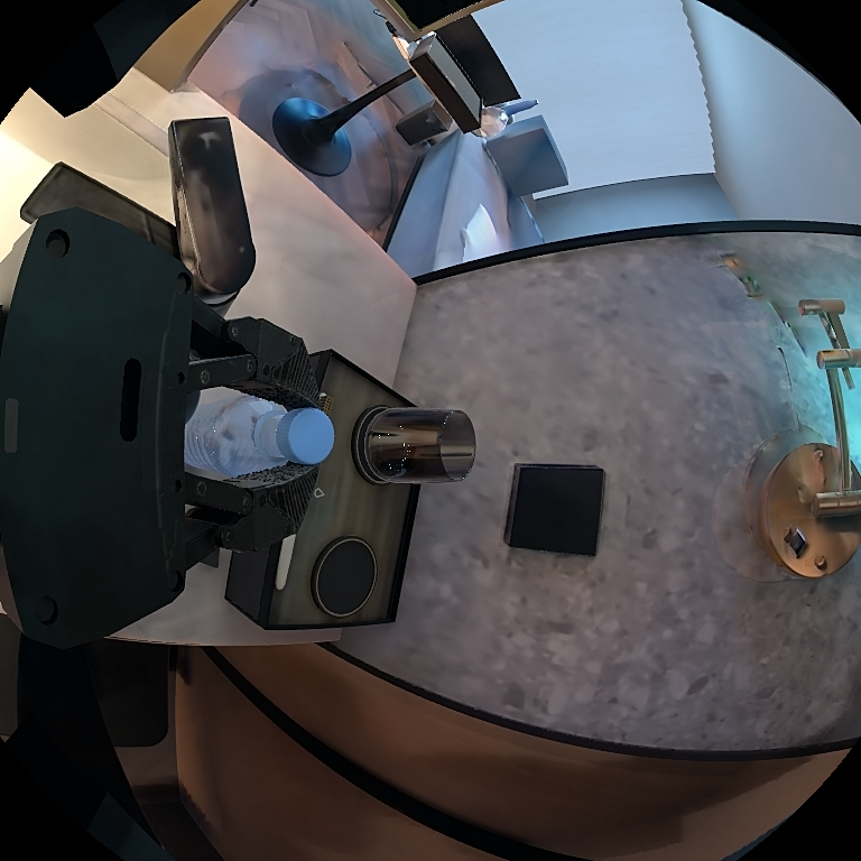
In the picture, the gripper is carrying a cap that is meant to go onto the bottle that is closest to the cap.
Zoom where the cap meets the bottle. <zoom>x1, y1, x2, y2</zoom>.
<zoom>220, 370, 340, 490</zoom>
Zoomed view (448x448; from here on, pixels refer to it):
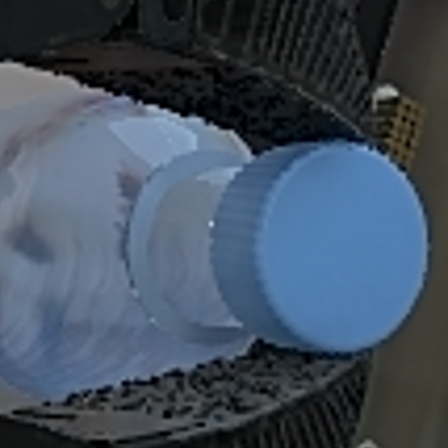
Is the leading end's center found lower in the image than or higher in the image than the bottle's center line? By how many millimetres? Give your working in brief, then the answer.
Leading end at [297, 246], bottle at [245, 247]
Gap along the axis ≈ 15.2 mm
Pushed straight on, it lands at [243, 247]
Its miss has a component of 0.1 px down in the image
Scale that way ≈ 6.37 px/mm
Offset = 0.1 / 6.37 = 0.0 mm
So: 0.0 mm
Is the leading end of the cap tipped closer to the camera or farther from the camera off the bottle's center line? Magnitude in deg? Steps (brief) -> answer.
If it were straight, the cap would be seen about 35° from end-on
It's seen about 31° from end-on
Its back end leans 35 - 31 = 4° closer to the camera, so its leading end points farther from the camera
So: farther, 4°
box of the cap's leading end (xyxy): [209, 145, 379, 348]
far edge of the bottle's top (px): [309, 246]
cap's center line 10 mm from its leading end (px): [333, 247]
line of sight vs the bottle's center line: 33°
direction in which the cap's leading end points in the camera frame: [-0.79, 0.00, 0.62]
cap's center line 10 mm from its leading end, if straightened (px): [336, 246]
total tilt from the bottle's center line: 4°
